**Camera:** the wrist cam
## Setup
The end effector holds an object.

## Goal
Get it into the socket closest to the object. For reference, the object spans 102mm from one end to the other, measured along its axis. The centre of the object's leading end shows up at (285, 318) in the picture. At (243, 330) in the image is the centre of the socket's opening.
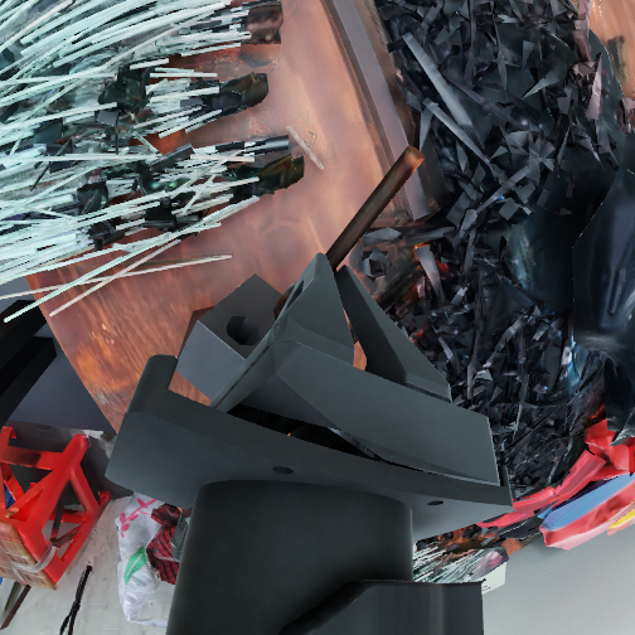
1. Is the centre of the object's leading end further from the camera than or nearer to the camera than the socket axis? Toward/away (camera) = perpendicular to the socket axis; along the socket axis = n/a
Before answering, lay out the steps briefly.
Leading end at (285, 318), socket at (243, 330)
Gap along the axis ≈ 26.2 mm
Pushed straight in, it lands at (263, 349)
Its miss has a component of 4.0 px nearer to the camera
Scale that way ≈ 1.33 px/mm
Offset = 4.0 / 1.33 = 3.0 mm
So: nearer
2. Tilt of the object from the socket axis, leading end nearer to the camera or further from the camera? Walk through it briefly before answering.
If it were straight, the object would be seen about 50° from end-on
It's seen about 44° from end-on
Its back end leans 50 - 44 = 6° nearer to the camera, so its leading end points further from the camera
So: further
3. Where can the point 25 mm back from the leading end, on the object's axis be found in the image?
(309, 287)
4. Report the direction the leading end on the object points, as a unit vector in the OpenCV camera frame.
[-0.49, 0.65, 0.58]
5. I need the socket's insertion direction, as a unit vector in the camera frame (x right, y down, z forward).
[-0.49, 0.71, 0.50]
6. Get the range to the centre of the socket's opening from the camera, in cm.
21.3 cm
